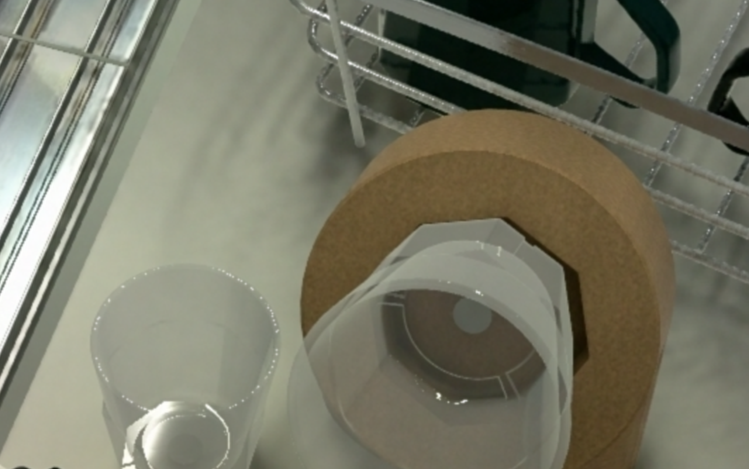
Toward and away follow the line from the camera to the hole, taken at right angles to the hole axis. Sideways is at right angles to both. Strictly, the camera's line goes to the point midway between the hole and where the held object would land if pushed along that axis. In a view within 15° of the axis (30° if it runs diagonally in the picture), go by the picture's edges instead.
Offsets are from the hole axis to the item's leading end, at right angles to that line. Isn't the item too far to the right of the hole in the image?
No
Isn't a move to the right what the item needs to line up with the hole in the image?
Yes
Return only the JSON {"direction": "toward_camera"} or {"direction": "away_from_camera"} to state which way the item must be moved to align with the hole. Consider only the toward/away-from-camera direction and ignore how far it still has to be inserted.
{"direction": "away_from_camera"}
